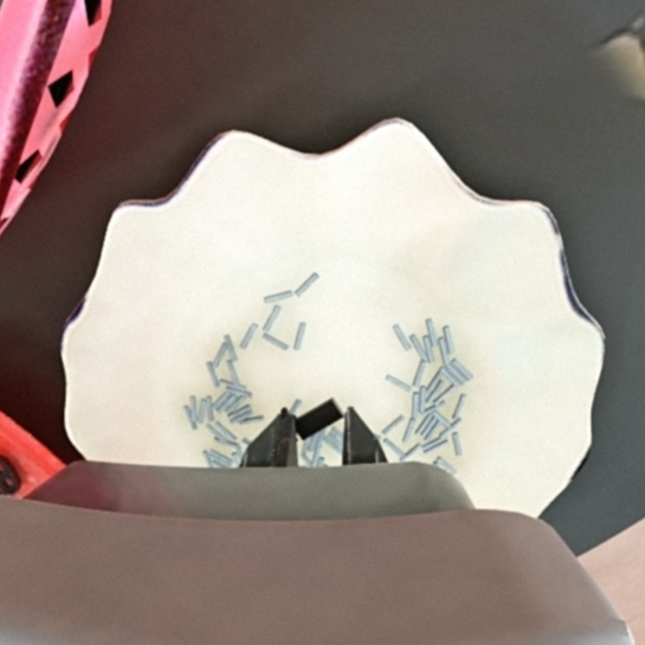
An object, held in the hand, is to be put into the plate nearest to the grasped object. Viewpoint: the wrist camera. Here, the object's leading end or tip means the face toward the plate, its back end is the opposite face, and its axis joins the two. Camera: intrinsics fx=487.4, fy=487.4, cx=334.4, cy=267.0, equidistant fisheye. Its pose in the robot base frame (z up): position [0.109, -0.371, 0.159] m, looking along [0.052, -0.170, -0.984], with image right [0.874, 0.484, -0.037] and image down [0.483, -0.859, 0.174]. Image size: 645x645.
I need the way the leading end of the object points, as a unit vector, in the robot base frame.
[0.04, -0.12, -0.99]
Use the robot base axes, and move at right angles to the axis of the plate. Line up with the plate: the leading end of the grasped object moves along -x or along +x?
+x
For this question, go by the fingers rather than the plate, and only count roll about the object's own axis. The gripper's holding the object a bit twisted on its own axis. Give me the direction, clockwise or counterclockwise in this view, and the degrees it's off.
Counterclockwise, 29°
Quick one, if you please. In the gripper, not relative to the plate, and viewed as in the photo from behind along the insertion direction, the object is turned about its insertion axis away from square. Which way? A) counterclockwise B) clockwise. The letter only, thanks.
A
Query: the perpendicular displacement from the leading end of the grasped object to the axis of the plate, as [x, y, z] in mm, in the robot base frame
[6.7, -8.9, 0.0]
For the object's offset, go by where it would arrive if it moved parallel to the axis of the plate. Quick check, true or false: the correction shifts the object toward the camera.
False
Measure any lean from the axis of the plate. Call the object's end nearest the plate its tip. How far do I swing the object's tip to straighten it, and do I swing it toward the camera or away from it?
7°, toward the camera
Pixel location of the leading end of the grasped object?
(318, 416)
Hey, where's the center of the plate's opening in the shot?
(325, 427)
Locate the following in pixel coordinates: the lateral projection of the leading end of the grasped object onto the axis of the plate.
(323, 447)
